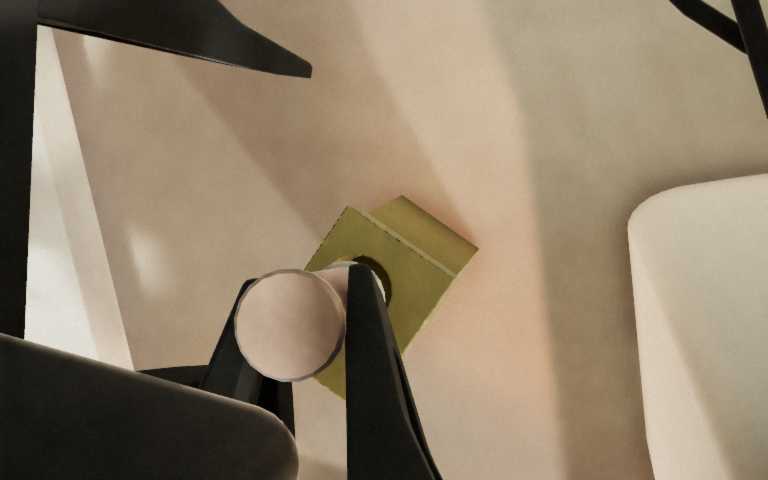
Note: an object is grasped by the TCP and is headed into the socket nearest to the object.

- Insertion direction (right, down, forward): [0.12, 0.02, 0.99]
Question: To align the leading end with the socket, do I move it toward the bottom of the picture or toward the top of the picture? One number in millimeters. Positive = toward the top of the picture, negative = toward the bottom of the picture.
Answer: +0.5
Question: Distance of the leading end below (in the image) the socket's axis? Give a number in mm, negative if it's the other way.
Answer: +0.5
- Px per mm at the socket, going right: 3.5
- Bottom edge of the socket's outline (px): (355, 327)
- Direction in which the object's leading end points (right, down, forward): [0.13, 0.01, 0.99]
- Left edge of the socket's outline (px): (320, 290)
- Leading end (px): (347, 299)
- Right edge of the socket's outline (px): (392, 290)
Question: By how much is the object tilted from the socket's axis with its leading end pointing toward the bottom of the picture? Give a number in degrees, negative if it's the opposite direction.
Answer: -1
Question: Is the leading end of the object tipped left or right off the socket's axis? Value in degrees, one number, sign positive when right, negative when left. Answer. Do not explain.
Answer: 0
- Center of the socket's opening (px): (355, 290)
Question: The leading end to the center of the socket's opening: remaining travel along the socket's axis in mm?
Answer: Unclear from nearly end-on: about 19 to 40 mm. A look from the side would settle it.
